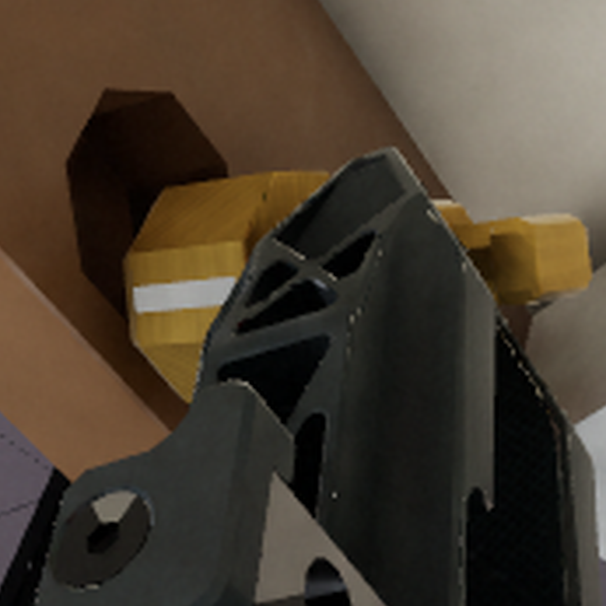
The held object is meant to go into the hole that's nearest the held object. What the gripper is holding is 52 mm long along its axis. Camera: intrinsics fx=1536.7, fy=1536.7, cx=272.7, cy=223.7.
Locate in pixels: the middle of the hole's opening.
[159, 213]

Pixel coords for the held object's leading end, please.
[184, 294]

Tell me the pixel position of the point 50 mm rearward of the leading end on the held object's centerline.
[551, 257]

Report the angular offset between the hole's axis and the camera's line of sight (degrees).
51 degrees

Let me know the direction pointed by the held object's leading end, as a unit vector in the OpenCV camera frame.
[-0.81, 0.10, 0.58]

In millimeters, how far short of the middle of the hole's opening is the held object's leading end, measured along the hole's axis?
2.1 mm

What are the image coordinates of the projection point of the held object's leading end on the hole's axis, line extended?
[171, 210]

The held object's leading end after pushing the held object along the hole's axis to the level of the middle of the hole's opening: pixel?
[171, 296]

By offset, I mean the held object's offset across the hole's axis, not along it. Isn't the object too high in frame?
No

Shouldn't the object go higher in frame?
Yes

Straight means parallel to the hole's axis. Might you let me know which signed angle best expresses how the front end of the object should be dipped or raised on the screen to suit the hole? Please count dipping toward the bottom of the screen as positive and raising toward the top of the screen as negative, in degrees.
+4°

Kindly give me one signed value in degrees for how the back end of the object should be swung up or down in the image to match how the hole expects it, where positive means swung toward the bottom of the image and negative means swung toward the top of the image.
-4°
